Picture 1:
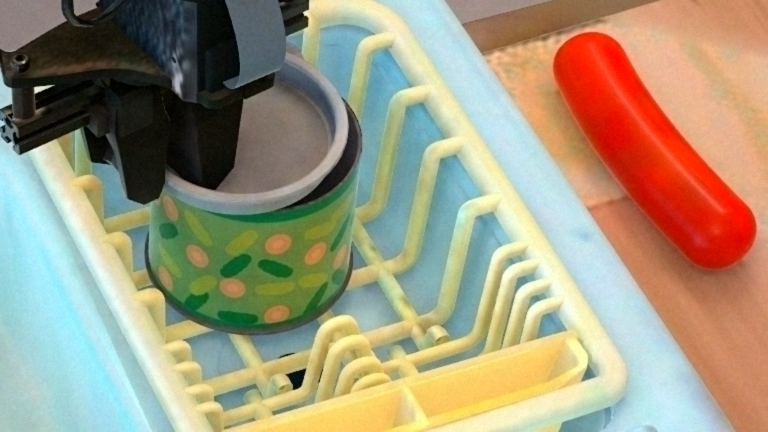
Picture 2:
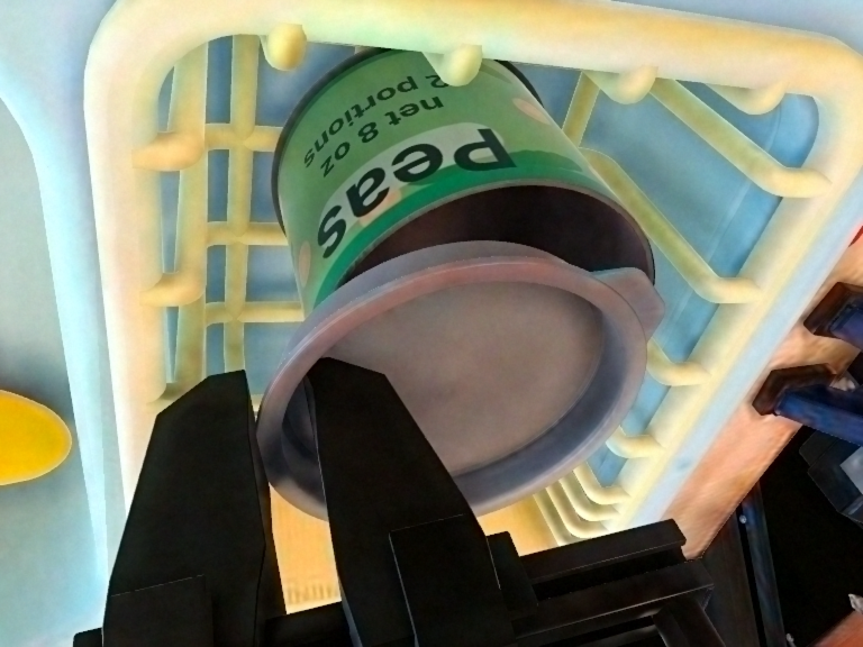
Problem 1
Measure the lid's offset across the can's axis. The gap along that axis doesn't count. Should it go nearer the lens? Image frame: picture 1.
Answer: No
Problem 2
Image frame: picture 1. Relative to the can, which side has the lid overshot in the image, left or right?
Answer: Left
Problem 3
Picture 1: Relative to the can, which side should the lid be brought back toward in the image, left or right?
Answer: Right
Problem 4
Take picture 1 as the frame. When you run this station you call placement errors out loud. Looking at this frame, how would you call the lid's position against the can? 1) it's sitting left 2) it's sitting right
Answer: 1
